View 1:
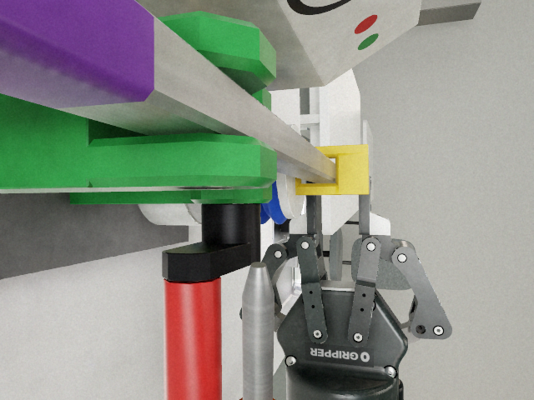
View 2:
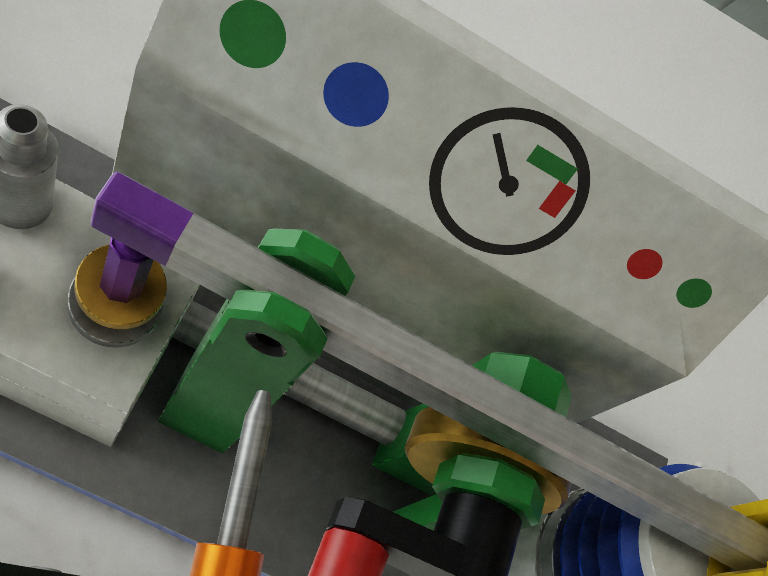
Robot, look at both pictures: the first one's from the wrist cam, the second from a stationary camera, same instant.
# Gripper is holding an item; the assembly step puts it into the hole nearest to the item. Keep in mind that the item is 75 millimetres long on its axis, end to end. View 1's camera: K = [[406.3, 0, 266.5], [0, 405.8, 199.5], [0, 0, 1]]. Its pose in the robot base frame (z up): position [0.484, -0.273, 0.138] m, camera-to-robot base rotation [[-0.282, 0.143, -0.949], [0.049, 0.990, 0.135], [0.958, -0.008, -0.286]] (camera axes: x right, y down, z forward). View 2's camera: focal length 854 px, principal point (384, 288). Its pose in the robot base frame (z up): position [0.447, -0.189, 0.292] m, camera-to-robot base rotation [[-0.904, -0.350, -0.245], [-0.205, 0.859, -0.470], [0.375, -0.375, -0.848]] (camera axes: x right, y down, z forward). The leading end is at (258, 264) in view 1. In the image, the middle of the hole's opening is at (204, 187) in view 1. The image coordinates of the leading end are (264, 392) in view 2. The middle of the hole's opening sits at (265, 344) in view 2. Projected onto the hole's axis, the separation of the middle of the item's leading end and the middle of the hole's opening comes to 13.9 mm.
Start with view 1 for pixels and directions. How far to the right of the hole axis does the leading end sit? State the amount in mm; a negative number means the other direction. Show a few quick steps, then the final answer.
Leading end at (258, 264), hole at (204, 187)
Gap along the axis ≈ 13.9 mm
Pushed straight in, it lands at (258, 187)
Its miss has a component of 53.1 px right
Scale that way ≈ 5.58 px/mm
Offset = 53.1 / 5.58 = 9.5 mm
=> 9.5
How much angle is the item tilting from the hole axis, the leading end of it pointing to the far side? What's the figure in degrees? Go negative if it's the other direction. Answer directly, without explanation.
-15
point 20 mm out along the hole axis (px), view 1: (205, 299)
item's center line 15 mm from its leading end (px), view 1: (258, 338)
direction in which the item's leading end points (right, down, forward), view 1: [0.01, -0.97, -0.25]
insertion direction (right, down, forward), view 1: [0.00, -1.00, 0.01]
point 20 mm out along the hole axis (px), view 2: (229, 419)
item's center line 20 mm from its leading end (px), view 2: (244, 484)
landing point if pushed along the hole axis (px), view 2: (289, 339)
